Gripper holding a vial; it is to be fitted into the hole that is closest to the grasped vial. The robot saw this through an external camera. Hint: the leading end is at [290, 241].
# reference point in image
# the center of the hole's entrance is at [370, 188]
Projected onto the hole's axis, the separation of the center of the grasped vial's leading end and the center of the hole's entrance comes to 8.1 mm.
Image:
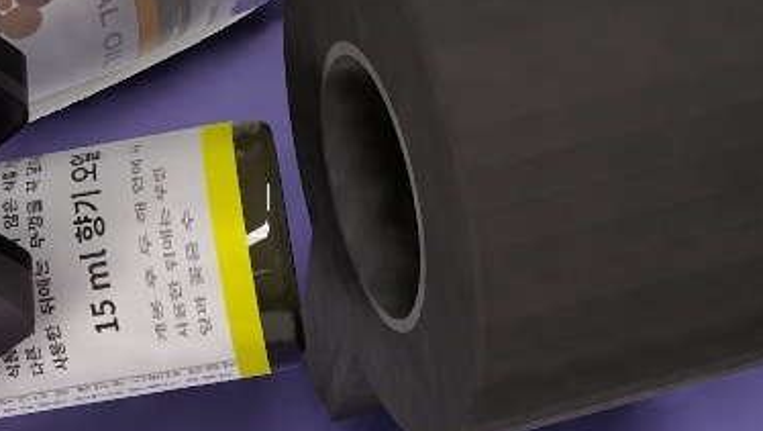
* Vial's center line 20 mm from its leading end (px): [82, 275]
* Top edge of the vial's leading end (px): [270, 116]
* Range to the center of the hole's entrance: 17.7 cm
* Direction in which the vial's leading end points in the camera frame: [0.98, -0.15, -0.08]
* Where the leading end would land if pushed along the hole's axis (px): [371, 221]
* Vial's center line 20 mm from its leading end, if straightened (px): [85, 292]

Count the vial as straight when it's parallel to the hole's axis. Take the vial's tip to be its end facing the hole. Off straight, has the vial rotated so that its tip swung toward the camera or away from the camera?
Toward the camera

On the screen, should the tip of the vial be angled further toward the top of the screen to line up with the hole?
Yes
